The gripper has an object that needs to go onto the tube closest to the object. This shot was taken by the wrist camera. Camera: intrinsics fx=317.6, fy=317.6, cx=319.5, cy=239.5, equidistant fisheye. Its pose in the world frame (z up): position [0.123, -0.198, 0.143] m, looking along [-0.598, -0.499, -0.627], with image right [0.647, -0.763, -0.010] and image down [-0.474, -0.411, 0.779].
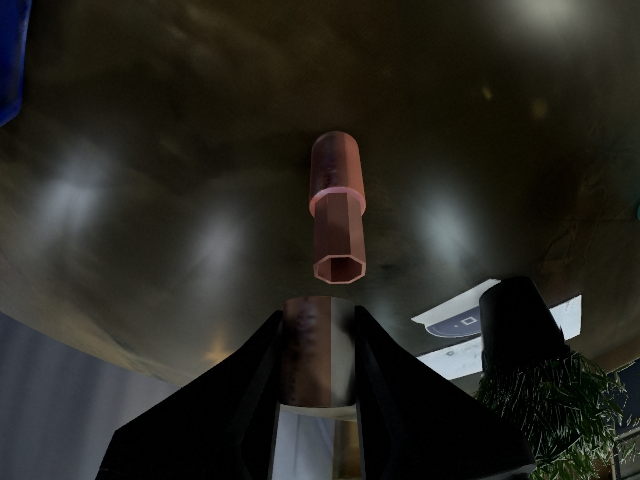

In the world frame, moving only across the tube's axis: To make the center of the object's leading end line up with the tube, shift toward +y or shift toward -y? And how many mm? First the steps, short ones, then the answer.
Move to the right ≈ 7.7 mm, along [0.67, -0.74, 0.00]
Move away from the viewer ≈ -2.9 mm, along [-0.74, -0.67, 0.00]
y: 7.7 × -0.74 + -2.9 × -0.67 = -3.8 mm
Answer: -y, 3.8 mm

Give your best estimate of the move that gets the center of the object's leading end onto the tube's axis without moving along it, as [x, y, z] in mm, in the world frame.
[7.3, -3.9, 0.0]

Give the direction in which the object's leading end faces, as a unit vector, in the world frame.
[0.19, 0.16, -0.97]

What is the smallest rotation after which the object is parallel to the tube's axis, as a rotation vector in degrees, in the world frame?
[-9, 11, 0]

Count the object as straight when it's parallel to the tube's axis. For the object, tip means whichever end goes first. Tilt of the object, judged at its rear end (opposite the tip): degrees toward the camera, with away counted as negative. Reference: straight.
-14°

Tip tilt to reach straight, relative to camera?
14° away from the camera.

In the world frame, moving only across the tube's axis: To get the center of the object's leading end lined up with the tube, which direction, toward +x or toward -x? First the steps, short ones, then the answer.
Move to the right ≈ 7.7 mm, along [0.67, -0.74, 0.00]
Move away from the viewer ≈ -2.9 mm, along [-0.74, -0.67, 0.00]
x: 7.7 × 0.67 + -2.9 × -0.74 = 7.3 mm
Answer: +x

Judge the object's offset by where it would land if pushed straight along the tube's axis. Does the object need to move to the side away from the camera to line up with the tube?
No

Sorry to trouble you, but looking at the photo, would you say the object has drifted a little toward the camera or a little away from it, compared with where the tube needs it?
away
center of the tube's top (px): (339, 270)
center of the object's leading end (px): (318, 304)
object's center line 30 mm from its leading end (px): (317, 388)
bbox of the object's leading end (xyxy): [282, 295, 355, 311]
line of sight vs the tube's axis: 57 degrees
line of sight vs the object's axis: 77 degrees
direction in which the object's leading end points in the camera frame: [0.01, -0.91, 0.41]
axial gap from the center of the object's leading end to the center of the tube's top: 12.8 mm
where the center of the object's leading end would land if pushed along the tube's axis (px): (319, 274)
